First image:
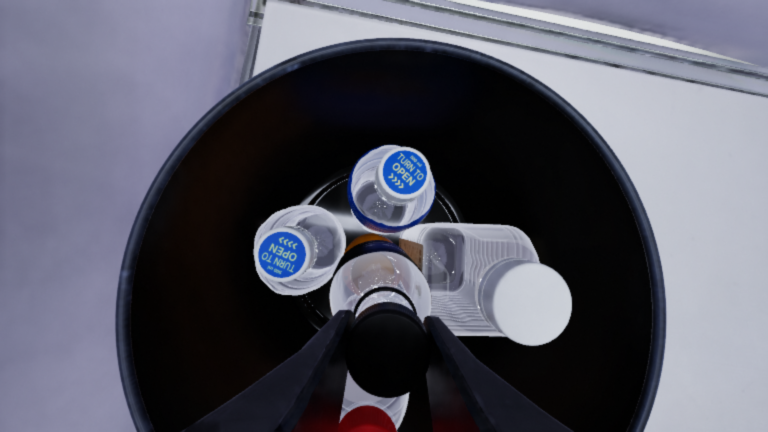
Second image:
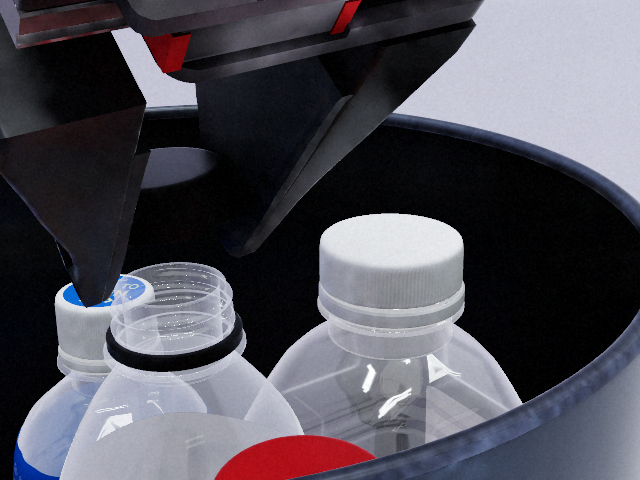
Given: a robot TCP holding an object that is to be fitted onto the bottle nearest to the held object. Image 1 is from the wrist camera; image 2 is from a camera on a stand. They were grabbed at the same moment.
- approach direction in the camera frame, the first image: [-0.06, 0.05, 1.00]
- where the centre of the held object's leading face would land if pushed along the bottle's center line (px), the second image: (167, 283)

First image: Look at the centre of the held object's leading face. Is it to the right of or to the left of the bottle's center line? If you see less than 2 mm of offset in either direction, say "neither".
neither
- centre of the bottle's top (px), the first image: (386, 328)
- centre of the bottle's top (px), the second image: (170, 283)
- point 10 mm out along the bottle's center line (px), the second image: (166, 241)
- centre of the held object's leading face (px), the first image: (387, 342)
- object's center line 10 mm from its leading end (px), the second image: (154, 174)
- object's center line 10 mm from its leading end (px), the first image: (387, 352)
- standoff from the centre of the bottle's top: 15.7 mm
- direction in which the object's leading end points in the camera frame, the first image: [0.01, 0.06, 1.00]

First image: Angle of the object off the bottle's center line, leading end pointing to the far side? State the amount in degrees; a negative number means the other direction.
1
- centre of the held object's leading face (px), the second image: (162, 217)
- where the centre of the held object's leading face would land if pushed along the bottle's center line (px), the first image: (385, 328)
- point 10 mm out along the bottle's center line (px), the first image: (388, 336)

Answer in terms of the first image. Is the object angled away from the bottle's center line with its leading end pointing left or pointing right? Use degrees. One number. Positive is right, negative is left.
4
